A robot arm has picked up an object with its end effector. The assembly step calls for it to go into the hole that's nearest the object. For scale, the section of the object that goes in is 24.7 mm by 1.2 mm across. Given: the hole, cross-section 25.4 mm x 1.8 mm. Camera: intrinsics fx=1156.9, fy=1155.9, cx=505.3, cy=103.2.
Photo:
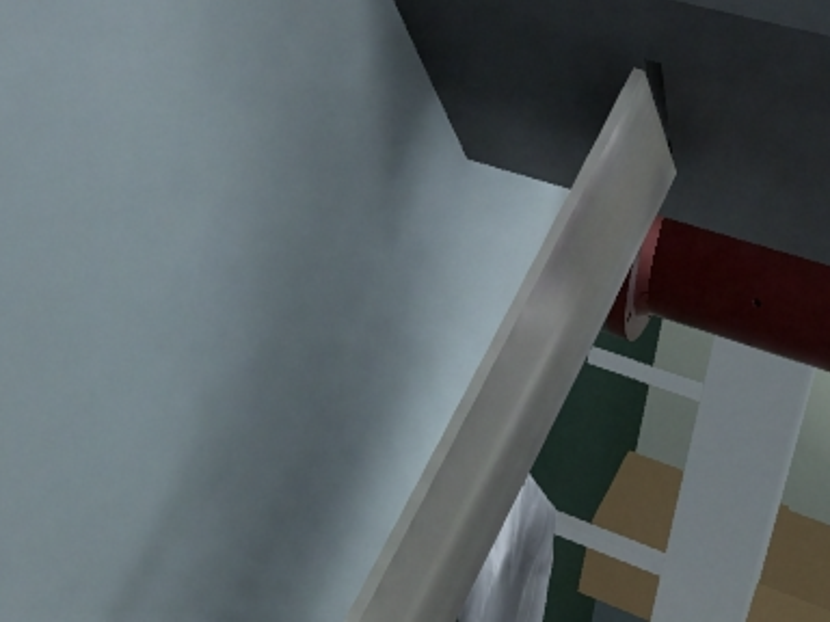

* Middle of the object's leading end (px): [659, 120]
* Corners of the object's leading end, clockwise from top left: [638, 58], [649, 61], [676, 173], [667, 170]
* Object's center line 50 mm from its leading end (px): [442, 551]
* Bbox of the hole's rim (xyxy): [644, 58, 673, 169]
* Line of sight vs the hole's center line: 65°
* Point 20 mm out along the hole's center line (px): [600, 279]
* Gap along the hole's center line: 1.1 mm
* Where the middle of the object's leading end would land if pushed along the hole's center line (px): [662, 111]

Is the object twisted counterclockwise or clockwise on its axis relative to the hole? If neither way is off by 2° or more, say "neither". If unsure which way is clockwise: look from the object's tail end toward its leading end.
Counterclockwise

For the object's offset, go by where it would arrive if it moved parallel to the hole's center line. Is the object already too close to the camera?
Yes

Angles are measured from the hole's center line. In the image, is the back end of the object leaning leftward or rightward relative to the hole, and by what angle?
Leftward, 6°

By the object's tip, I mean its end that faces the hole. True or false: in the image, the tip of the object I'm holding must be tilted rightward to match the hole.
False
